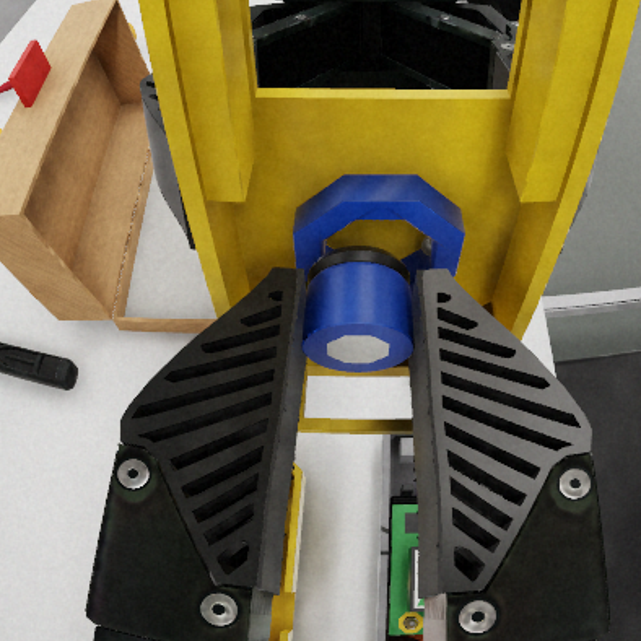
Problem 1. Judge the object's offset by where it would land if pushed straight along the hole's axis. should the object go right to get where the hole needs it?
yes
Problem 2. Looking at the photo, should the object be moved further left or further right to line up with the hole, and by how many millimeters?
Further right, 4.1 mm
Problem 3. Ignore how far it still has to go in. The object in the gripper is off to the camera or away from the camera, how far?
Away from the camera, 2.2 mm.
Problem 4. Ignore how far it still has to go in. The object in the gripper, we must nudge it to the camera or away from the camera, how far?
To the camera, 2.2 mm.
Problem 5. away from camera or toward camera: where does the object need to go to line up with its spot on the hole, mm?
toward camera, 2.2 mm
